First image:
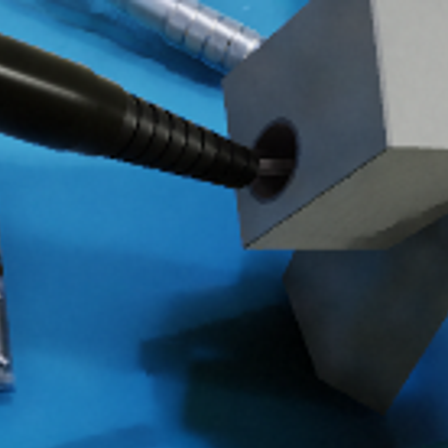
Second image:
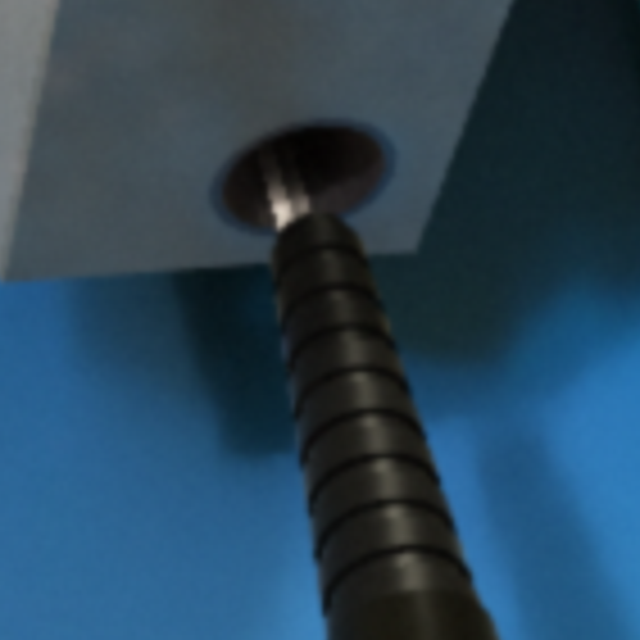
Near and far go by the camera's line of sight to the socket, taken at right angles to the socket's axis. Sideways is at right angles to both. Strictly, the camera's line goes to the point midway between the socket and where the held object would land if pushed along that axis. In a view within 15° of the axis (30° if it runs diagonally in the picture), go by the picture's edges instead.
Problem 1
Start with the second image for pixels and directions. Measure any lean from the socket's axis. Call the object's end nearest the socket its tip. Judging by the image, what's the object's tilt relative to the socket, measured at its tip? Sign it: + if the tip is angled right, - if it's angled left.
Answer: 2.0°

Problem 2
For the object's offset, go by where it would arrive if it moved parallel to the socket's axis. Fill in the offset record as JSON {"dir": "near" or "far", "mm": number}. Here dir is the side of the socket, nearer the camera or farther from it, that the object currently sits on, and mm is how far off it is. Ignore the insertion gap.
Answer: {"dir": "far", "mm": 2.6}

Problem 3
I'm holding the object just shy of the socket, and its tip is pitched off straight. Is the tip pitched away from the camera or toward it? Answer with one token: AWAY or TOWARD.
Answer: AWAY
